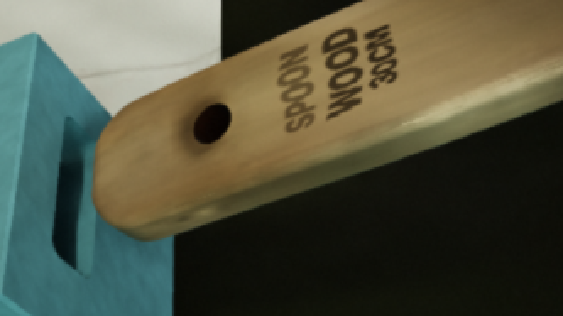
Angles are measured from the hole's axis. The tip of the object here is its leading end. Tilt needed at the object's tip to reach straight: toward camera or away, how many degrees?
Toward, 8°
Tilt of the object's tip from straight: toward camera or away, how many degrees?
Away, 8°
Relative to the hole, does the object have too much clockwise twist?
No.
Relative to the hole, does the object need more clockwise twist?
Yes.
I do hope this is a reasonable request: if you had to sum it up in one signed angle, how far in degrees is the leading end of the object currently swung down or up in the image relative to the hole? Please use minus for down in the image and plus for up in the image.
-3°
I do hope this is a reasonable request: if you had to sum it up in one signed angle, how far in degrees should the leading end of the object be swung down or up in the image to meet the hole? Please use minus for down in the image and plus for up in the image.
+3°
